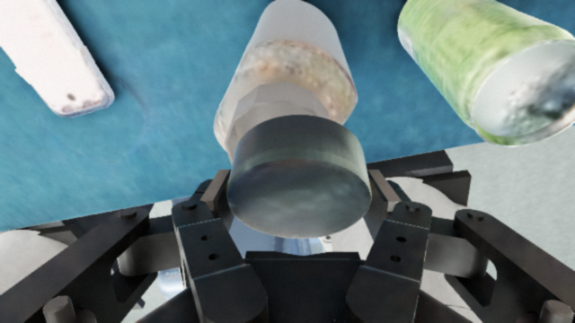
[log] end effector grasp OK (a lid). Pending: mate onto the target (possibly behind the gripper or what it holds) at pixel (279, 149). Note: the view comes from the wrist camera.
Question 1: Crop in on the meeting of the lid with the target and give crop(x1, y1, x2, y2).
crop(130, 30, 400, 300)
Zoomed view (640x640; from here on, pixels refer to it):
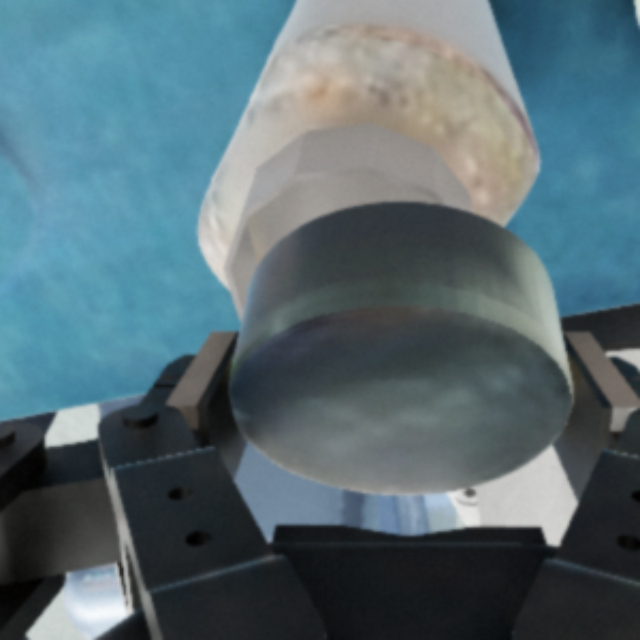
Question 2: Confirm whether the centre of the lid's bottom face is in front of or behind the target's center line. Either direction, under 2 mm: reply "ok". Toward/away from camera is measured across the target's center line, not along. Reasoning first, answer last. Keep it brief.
Leading end at [399, 316], target at [353, 283]
Gap along the axis ≈ 11.8 mm
Pushed straight on, it lands at [400, 282]
Its miss has a component of 3.8 px toward the viewer
Scale that way ≈ 3.83 px/mm
Offset = 3.8 / 3.83 = 1.0 mm
So: ok
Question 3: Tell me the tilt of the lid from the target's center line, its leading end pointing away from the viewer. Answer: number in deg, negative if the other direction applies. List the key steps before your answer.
Leading end at [399, 316]
20 mm back along its center line: [400, 398]
If it were straight, that would be at [399, 383]
The difference has a component of 16.6 px away from the viewer
At about 4.04 px/mm, that's 16.6 / 4.04 = 4.1 mm
Its tail end leans asin(4.1 / 20) = 12° that way, so its leading end points toward the viewer
So: -12
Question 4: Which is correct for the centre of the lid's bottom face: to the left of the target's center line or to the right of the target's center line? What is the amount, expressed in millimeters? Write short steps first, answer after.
Leading end at [399, 316], target at [353, 283]
Gap along the axis ≈ 11.8 mm
Pushed straight on, it lands at [400, 282]
Its miss has a component of 46.9 px to the right
Scale that way ≈ 4.69 px/mm
Offset = 46.9 / 4.69 = 10.0 mm
So: right, 10.0 mm
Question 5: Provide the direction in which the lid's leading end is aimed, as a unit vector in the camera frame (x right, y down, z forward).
[0.02, -0.76, 0.65]
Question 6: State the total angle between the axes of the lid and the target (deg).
12°
